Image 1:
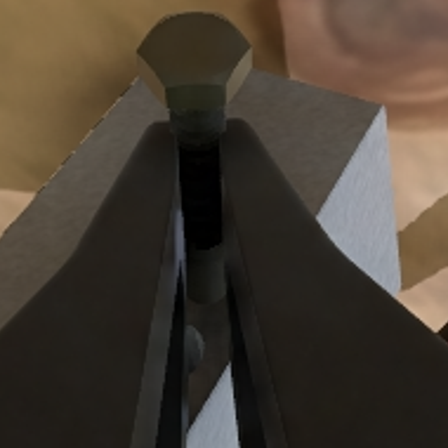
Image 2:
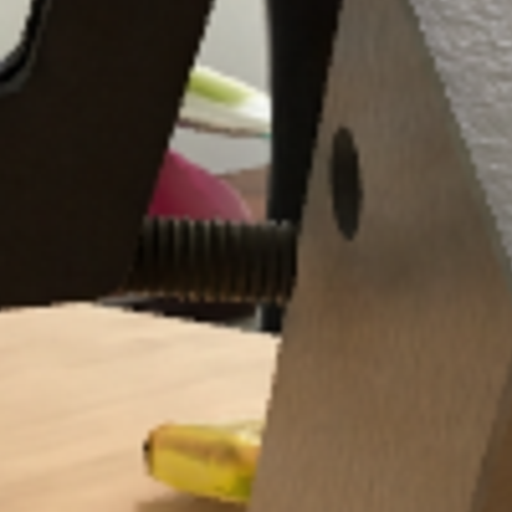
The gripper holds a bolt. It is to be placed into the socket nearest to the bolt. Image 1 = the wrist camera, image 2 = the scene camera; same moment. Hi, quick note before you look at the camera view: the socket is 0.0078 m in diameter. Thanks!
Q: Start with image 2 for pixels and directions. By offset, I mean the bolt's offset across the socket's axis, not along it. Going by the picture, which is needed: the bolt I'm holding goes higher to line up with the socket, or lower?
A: higher
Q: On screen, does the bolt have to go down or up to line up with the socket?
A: Up
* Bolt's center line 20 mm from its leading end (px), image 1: (200, 180)
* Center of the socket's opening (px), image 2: (345, 182)
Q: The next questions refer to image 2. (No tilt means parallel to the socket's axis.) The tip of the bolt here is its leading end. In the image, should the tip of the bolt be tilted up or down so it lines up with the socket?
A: up
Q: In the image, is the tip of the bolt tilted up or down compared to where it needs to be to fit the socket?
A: down
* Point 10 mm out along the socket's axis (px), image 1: (155, 297)
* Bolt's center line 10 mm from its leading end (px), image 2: (147, 256)
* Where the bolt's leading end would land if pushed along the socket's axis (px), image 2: (327, 262)
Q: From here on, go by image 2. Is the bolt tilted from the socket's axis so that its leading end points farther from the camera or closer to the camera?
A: Closer
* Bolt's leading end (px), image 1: (205, 284)
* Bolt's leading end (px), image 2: (291, 264)
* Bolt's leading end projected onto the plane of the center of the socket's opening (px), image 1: (209, 298)
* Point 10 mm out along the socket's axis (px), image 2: (200, 189)
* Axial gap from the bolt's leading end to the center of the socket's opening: 2.6 mm
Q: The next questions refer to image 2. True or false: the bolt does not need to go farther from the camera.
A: True
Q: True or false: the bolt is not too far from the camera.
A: False
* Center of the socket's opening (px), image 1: (170, 351)
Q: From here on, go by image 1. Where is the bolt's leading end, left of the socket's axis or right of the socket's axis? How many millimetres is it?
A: 6.1 mm right
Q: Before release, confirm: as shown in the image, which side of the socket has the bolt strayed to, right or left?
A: Right
